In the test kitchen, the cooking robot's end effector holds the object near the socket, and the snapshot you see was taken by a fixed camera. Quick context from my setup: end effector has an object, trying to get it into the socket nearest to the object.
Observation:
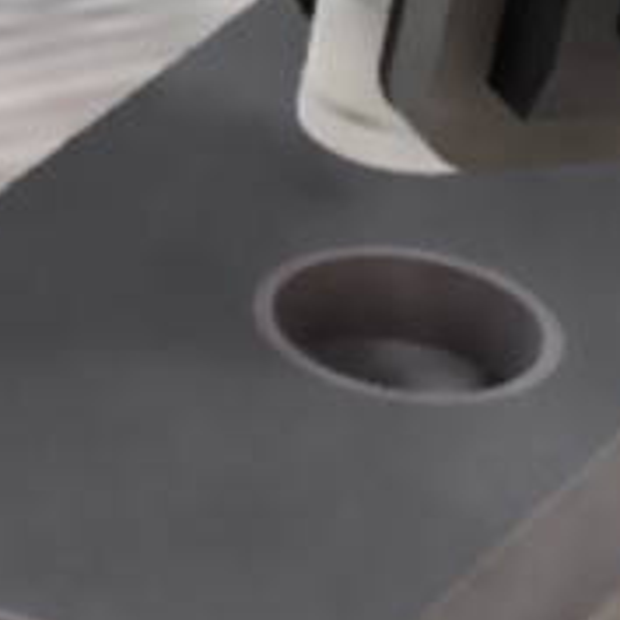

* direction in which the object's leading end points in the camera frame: [-0.06, 0.89, 0.46]
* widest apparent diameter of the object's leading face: 214 px
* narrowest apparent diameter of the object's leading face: 98 px
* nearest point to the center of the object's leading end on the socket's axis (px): [438, 113]
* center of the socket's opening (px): [408, 323]
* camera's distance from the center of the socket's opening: 47.0 cm
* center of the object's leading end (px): [403, 121]
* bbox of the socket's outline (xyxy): [272, 255, 544, 393]
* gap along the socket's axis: 15.9 mm
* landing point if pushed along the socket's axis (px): [373, 331]

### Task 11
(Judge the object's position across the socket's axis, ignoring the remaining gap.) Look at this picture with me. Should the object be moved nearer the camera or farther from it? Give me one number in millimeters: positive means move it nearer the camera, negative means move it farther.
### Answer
-1.8 mm

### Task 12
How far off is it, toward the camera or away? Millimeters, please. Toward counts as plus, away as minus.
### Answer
+1.8 mm
